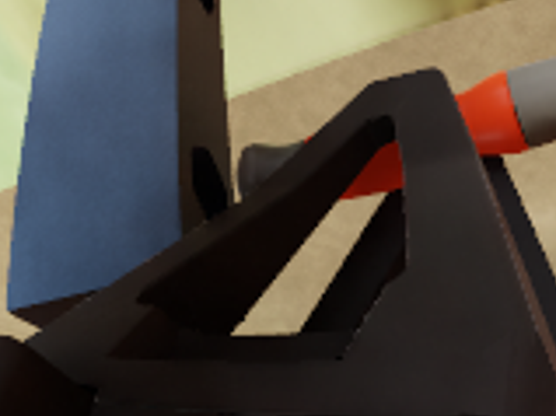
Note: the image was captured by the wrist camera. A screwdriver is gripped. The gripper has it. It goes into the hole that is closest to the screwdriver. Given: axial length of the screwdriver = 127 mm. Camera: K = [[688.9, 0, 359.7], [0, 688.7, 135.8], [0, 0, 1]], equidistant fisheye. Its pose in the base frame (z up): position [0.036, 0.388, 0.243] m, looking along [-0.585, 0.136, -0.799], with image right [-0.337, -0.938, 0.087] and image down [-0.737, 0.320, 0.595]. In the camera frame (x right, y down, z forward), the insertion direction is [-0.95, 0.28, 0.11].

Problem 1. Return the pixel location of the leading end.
x=250, y=188
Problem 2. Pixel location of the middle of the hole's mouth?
x=210, y=188
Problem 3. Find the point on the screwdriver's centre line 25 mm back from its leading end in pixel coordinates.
x=368, y=154
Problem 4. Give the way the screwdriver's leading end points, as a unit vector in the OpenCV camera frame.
[-0.91, 0.28, 0.31]
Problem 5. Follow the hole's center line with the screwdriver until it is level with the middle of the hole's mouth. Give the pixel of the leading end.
x=213, y=199
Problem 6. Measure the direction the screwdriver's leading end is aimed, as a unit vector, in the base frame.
[-0.08, 0.98, -0.16]
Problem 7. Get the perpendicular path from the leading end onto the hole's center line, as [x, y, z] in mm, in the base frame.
[1.9, -0.1, -1.4]
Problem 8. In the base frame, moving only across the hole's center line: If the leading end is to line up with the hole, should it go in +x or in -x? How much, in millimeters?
+x, 1.9 mm
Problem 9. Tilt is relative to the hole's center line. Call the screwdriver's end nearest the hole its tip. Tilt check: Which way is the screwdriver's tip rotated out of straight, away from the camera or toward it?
The tip is rotated 11.7° away from the camera.
